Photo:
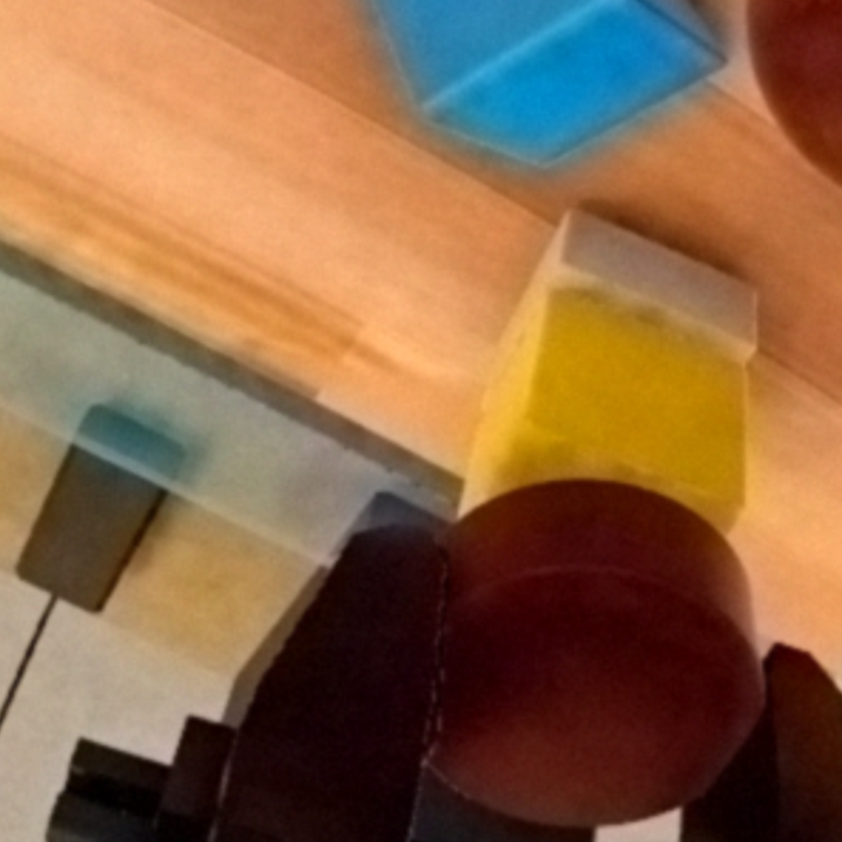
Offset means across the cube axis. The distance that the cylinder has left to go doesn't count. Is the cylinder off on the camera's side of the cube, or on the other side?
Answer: the other side
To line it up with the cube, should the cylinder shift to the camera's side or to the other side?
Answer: the camera's side
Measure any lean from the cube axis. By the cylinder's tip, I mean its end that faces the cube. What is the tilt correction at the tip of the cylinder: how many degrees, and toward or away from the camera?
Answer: 8° toward the camera
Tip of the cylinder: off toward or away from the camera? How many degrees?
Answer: Away, 8°
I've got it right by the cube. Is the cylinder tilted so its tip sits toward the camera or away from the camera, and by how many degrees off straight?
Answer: Tip away from the camera, 8°
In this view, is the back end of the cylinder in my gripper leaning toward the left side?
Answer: No
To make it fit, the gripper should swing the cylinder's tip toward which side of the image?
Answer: Right
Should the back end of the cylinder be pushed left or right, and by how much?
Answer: Left, 3°
